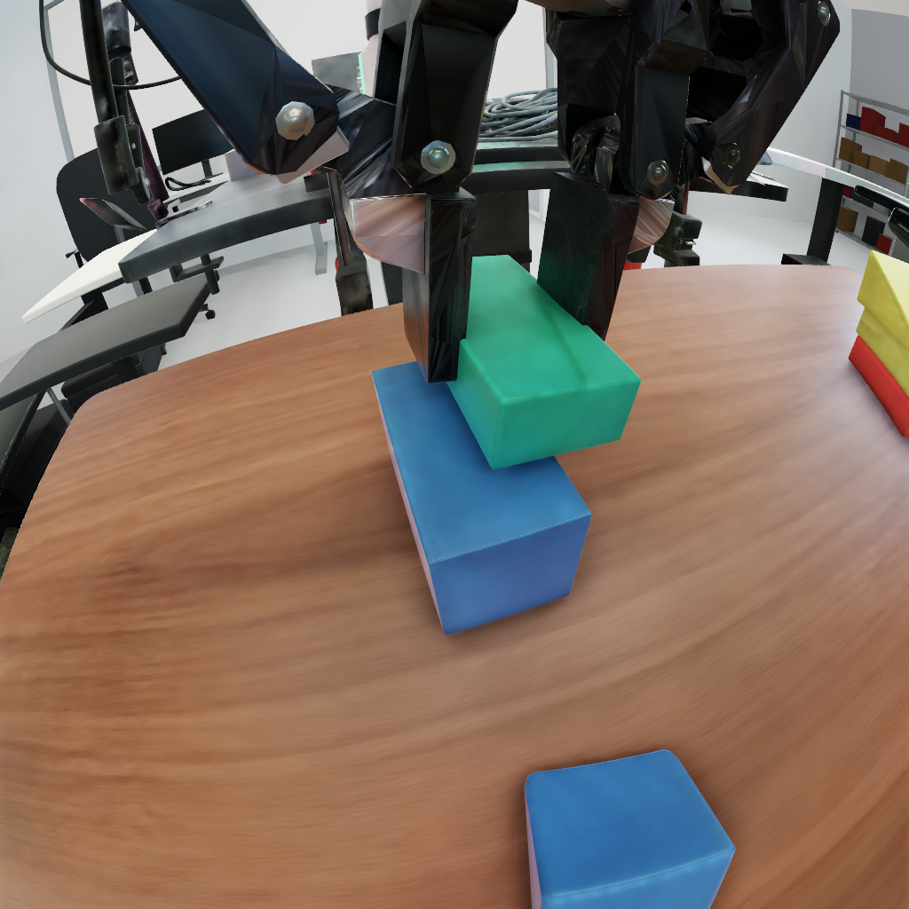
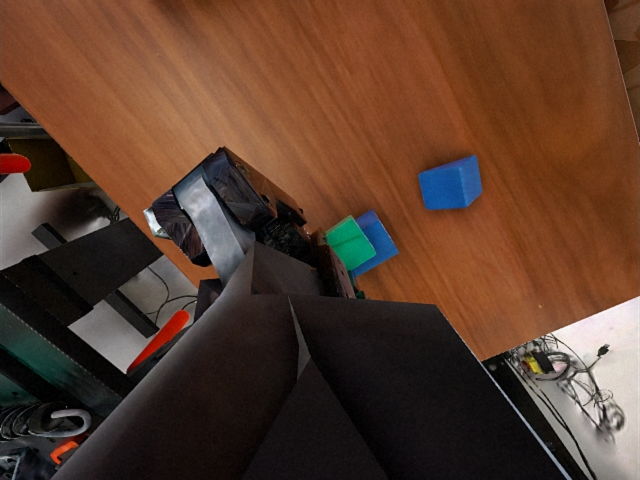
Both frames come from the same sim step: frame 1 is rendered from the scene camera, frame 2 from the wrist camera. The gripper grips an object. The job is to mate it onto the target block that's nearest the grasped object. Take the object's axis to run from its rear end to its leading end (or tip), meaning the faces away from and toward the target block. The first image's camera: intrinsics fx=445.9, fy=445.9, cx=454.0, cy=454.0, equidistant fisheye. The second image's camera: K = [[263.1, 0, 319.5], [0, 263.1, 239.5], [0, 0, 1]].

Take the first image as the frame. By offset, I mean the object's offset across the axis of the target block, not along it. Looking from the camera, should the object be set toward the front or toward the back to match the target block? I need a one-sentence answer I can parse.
It should be set toward the front.
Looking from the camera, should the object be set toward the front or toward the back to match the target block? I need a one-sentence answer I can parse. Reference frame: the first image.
It should be set toward the front.
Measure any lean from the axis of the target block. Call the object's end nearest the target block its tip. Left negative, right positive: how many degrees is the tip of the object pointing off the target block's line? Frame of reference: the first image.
-6°
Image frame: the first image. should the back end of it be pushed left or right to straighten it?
left
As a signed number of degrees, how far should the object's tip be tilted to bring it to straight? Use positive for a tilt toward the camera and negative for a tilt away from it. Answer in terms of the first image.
+2°
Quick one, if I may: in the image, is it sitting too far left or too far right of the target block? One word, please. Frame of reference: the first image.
right
